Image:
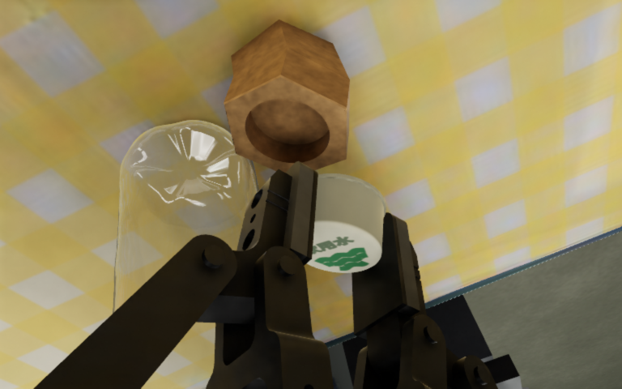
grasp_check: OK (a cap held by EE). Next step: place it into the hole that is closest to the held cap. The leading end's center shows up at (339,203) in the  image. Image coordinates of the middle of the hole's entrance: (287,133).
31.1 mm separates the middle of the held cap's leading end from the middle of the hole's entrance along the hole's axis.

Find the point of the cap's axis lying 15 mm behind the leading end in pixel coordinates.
(333,241)
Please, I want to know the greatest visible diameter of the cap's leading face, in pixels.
94 px
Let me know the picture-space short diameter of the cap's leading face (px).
54 px
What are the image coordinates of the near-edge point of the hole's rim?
(290,99)
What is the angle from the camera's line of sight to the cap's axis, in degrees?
55°
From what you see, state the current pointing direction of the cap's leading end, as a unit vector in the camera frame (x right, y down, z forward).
[0.16, -0.80, 0.58]
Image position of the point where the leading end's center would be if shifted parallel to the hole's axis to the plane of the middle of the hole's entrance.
(346,139)
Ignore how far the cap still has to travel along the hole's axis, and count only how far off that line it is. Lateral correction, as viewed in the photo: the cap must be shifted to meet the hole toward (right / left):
Left
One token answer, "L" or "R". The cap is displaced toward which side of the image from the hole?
R
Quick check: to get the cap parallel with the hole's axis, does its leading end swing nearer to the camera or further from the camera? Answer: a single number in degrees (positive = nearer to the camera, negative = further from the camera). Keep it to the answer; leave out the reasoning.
-4
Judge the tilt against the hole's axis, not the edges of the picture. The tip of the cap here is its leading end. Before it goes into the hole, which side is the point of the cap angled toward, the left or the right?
It's angled toward the right.
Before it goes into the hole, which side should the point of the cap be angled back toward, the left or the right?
It should be angled back toward the left.
